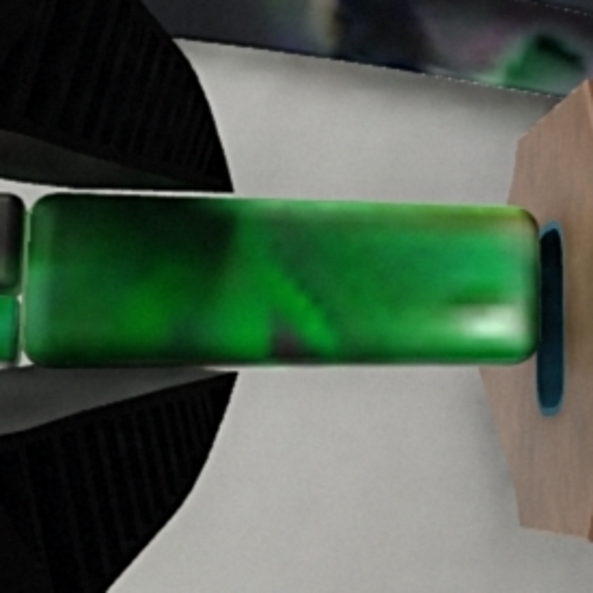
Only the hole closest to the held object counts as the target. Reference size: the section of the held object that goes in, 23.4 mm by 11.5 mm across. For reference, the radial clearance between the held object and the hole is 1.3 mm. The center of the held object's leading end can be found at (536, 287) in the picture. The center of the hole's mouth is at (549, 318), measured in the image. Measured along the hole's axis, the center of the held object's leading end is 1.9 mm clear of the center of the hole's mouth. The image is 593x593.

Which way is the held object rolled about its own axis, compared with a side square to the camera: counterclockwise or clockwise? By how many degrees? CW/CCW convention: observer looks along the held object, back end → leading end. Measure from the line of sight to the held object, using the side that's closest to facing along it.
Counterclockwise, 10 degrees
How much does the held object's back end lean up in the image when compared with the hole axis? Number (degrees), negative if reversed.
0
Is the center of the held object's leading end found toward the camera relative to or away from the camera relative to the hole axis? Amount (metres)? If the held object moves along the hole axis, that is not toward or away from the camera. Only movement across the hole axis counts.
0.000 m
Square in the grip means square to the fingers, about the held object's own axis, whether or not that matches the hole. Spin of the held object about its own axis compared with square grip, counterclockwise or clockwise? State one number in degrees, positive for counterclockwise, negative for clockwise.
10
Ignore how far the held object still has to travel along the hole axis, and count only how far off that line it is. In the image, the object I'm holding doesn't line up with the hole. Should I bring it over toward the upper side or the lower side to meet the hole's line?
lower
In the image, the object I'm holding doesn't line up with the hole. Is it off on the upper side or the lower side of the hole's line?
upper
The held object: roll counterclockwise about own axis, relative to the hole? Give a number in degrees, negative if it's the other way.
2
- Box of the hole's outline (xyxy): [535, 222, 564, 410]
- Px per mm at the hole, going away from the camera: 1.9
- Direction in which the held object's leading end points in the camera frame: [0.94, 0.03, 0.33]
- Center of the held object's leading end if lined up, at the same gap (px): (536, 318)
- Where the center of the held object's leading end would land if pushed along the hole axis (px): (549, 287)
